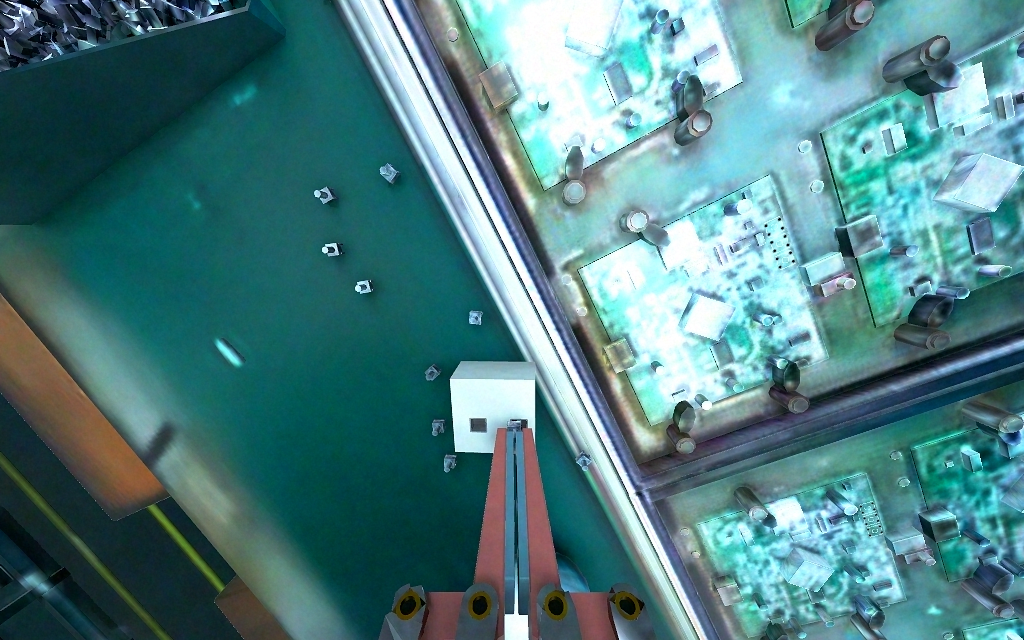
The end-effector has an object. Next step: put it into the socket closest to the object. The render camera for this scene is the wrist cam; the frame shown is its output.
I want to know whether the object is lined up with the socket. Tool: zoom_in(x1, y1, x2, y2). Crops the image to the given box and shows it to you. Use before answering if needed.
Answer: zoom_in(480, 360, 580, 460)
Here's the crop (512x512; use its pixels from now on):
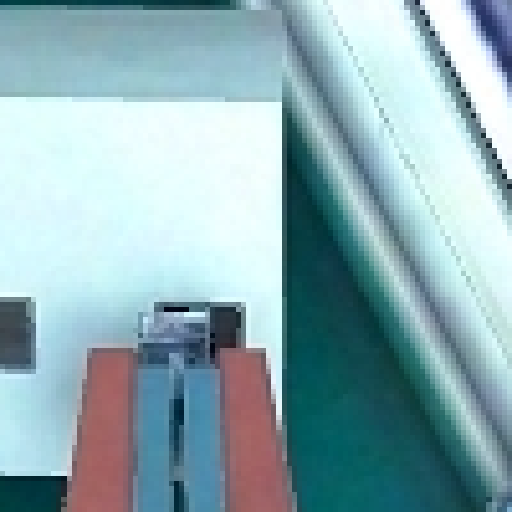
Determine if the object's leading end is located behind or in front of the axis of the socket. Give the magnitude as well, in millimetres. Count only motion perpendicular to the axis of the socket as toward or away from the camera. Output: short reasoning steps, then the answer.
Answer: Leading end at (178, 325), socket at (200, 339)
Gap along the axis ≈ 1.9 mm
Pushed straight in, it lands at (180, 314)
Its miss has a component of 22.1 px toward the viewer
Scale that way ≈ 9.28 px/mm
Offset = 22.1 / 9.28 = 2.4 mm
=> 2.4 mm in front
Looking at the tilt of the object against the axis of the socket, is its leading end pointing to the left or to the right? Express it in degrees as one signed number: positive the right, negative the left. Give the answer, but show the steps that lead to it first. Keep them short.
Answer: Leading end at (178, 325)
10 mm back along its center line: (177, 406)
If it were straight, that would be at (171, 388)
The difference has a component of 7.8 px to the right
At about 11.27 px/mm, that's 7.8 / 11.27 = 0.7 mm
Its rear end leans asin(0.7 / 10) = 4° that way, so its leading end points to the left
=> -4
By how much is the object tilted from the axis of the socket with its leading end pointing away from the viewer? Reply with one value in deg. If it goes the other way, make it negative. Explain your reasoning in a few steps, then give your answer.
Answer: If it were straight, the object would be seen about 32° from end-on
It's seen about 43° from end-on
Its rear end leans 43 - 32 = 11° away from the viewer, so its leading end points toward the viewer
=> -11
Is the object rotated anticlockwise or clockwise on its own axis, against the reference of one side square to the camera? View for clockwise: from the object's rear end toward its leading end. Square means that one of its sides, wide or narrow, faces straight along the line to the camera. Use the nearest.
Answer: Anticlockwise
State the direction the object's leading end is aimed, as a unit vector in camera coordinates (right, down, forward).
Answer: [0.02, -0.42, 0.91]
